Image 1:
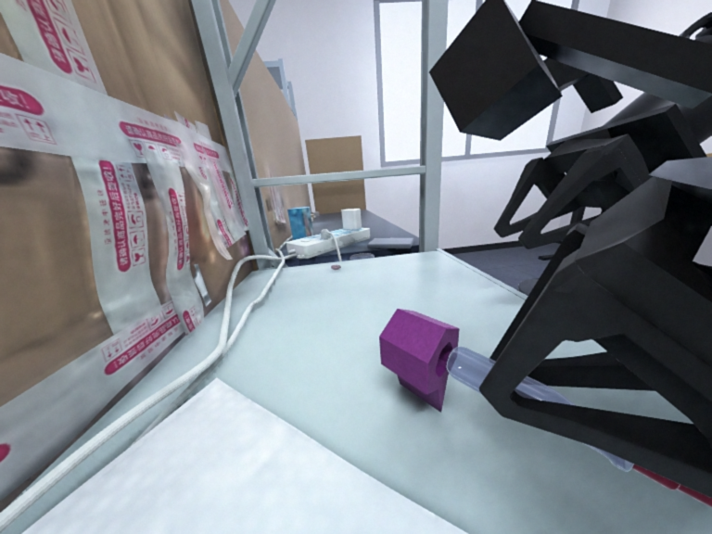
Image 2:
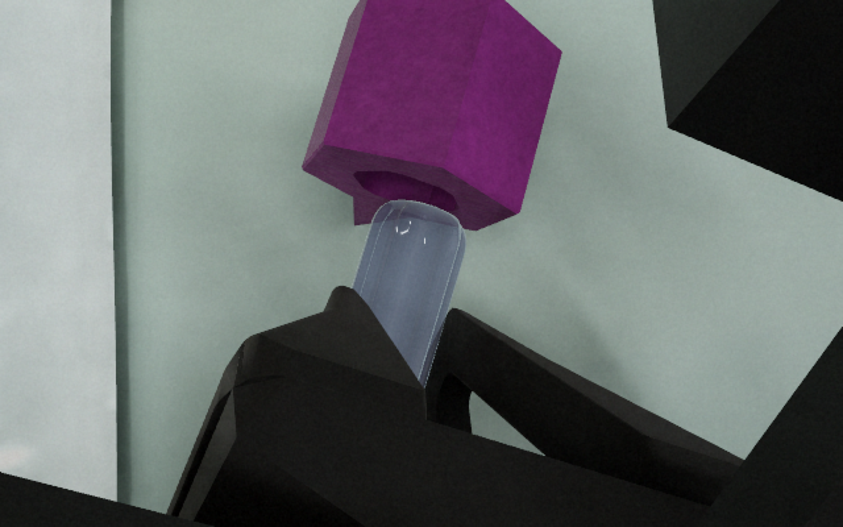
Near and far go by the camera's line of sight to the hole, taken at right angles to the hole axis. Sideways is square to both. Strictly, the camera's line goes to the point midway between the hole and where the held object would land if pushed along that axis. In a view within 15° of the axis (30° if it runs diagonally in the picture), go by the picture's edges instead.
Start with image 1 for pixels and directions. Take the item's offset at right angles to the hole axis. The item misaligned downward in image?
No
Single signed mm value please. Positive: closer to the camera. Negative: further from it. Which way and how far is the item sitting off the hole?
-5
